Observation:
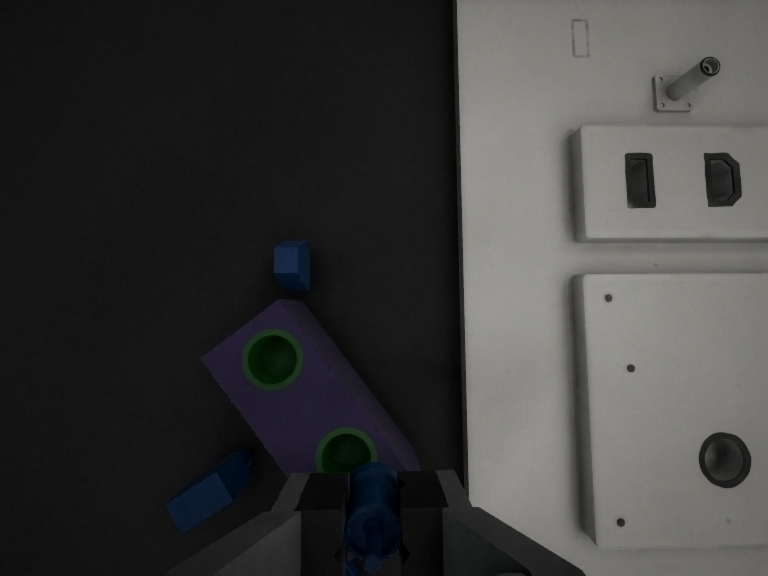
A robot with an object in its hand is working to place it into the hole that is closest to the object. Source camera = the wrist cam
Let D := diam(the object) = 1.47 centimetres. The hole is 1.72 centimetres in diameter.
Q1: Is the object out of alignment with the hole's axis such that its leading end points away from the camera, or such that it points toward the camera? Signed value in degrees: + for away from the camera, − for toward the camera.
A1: -5.5
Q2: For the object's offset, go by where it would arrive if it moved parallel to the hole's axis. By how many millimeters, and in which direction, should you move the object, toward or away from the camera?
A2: 4.8 mm away from the camera
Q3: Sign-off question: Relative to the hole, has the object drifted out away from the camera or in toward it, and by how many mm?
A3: In toward the camera, 4.8 mm
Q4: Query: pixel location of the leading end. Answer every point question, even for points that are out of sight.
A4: (373, 486)
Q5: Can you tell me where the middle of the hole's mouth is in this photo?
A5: (346, 458)
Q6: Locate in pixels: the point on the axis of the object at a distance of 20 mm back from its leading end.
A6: (372, 553)
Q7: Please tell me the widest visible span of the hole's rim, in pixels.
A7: 51 px
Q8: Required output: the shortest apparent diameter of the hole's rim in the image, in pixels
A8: 49 px
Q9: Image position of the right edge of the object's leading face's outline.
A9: (400, 489)
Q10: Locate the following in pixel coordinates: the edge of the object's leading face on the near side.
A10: (377, 460)
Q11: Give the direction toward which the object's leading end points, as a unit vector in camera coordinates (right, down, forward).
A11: [-0.02, -0.03, 1.00]
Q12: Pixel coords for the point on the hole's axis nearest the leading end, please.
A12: (337, 501)
